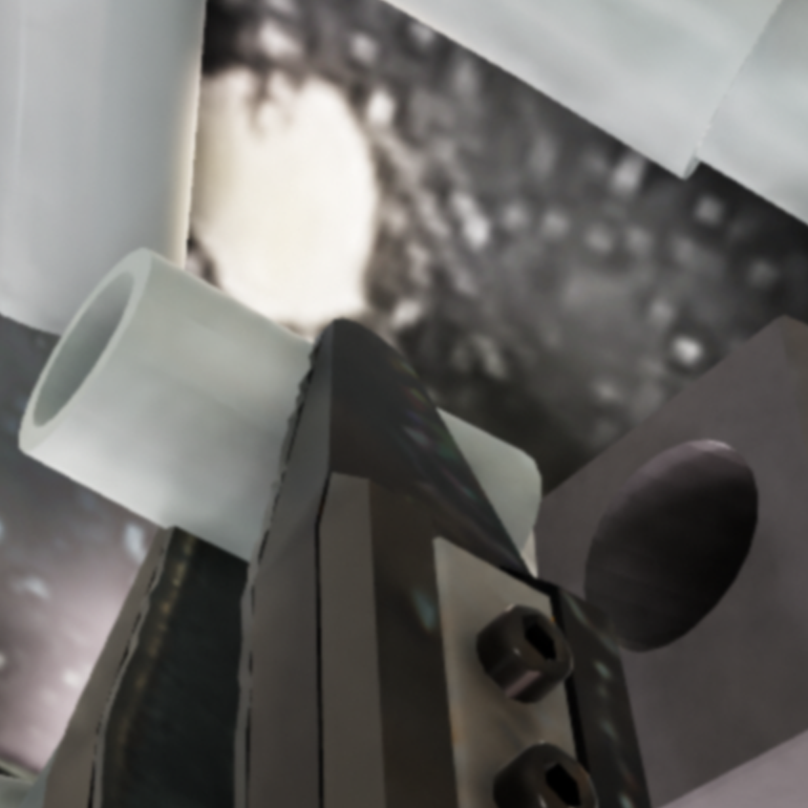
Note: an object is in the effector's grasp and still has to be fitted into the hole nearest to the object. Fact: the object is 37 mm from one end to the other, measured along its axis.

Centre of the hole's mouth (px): [666, 544]
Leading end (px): [458, 542]
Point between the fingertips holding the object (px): [299, 394]
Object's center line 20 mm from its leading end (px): [266, 441]
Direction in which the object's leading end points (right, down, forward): [0.78, 0.45, 0.44]
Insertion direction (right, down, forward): [0.83, 0.31, 0.47]
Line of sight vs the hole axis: 52.5 deg
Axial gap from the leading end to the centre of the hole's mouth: 19 mm
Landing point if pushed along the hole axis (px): [631, 597]
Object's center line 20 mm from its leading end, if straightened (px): [252, 477]

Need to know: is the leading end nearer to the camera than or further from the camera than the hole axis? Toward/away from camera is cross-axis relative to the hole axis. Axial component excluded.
Further

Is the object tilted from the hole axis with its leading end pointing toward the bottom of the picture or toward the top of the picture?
Down

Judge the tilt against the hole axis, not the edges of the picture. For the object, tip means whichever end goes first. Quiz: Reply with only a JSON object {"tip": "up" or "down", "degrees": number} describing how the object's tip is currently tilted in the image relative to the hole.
{"tip": "down", "degrees": 8.7}
